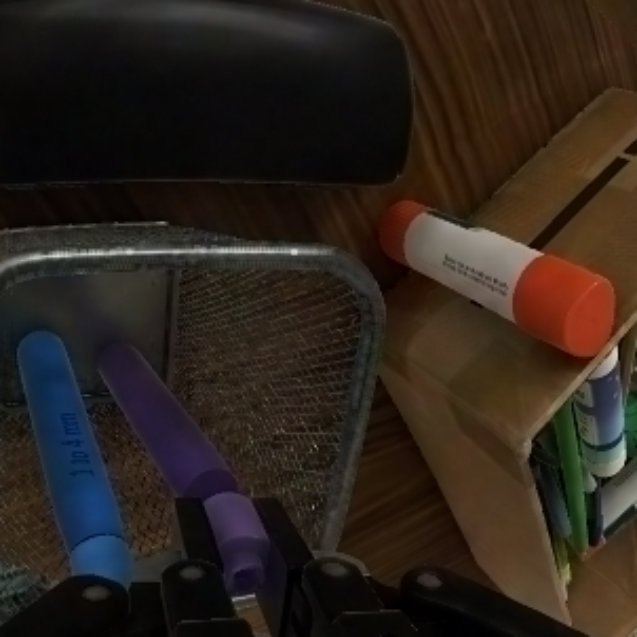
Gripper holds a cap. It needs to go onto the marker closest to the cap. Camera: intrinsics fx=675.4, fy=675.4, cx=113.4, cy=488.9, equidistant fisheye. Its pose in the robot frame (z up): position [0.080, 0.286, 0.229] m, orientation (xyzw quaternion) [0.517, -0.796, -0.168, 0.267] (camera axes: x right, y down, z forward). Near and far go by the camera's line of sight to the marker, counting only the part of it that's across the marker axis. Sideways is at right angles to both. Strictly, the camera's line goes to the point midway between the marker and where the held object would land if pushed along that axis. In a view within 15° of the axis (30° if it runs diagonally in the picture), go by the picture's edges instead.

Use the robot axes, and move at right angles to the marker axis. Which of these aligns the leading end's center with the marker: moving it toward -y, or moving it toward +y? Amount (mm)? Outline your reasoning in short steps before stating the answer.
Move to the right ≈ 0.3 mm, along [0.21, -0.98, 0.00]
Move further from the camera ≈ 0.6 mm, along [-0.98, -0.21, 0.00]
y: 0.3 × -0.98 + 0.6 × -0.21 = -0.4 mm
Answer: -y, 0.4 mm
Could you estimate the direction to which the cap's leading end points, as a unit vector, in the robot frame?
[-0.14, -0.19, -0.97]
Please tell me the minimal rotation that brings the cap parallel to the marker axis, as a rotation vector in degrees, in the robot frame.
[11, -8, 0]
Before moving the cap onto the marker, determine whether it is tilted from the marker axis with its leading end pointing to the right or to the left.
right
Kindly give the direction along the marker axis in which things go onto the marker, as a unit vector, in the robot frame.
[0.00, 0.00, -1.00]
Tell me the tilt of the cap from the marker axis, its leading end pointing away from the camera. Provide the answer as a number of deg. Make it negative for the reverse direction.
10
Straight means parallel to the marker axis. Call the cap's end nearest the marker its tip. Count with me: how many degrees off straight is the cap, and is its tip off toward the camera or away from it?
10 degrees, away from the camera.
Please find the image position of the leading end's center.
(225, 517)
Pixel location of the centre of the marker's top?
(211, 493)
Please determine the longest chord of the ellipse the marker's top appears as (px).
58 px
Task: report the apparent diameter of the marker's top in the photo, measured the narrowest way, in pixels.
44 px
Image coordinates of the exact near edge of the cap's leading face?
(211, 494)
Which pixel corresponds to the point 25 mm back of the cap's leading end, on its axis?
(244, 577)
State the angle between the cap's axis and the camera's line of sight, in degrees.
34 degrees
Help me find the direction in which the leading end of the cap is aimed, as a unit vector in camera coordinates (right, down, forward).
[-0.03, -0.50, 0.86]
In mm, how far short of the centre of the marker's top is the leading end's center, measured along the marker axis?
11.4 mm
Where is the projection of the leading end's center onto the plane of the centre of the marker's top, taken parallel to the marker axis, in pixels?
(209, 493)
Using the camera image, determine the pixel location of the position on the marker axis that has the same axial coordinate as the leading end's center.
(227, 518)
